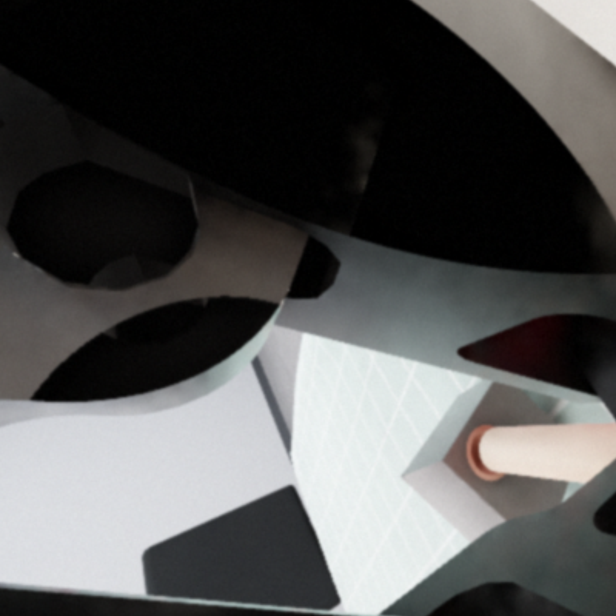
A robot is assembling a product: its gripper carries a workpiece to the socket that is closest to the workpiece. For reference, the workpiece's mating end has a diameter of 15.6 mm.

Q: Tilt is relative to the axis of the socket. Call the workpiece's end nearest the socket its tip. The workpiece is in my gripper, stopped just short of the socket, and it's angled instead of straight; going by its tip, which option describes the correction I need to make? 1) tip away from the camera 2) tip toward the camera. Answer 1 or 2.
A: 2
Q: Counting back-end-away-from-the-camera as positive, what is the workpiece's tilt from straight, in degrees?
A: -4 degrees
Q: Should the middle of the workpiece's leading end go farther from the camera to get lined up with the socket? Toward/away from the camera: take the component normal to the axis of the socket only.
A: Yes
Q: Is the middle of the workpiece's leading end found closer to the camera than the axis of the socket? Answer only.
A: Yes
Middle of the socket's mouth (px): [489, 452]
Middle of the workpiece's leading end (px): [493, 448]
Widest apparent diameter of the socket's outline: 45 px
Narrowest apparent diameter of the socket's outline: 35 px
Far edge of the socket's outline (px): [505, 446]
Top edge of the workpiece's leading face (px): [489, 429]
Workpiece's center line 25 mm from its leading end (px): [532, 450]
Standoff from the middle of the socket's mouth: 7.3 mm
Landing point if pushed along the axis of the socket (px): [483, 452]
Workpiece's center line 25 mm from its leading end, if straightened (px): [532, 434]
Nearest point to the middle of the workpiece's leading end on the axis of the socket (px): [499, 448]
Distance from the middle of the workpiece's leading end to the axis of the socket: 2.7 mm
